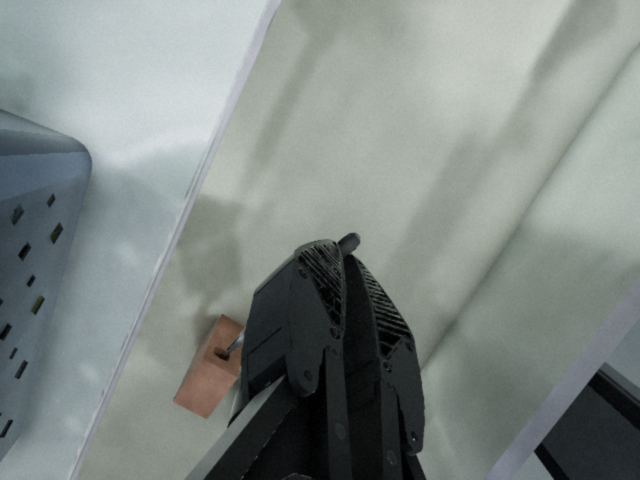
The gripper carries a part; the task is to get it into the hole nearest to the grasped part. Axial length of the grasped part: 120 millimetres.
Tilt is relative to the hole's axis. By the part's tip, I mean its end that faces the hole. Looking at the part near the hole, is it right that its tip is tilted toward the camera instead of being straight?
No

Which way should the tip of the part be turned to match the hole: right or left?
Right

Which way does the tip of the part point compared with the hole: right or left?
Left

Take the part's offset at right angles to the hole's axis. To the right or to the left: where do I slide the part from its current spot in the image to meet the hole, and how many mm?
To the left, 2 mm
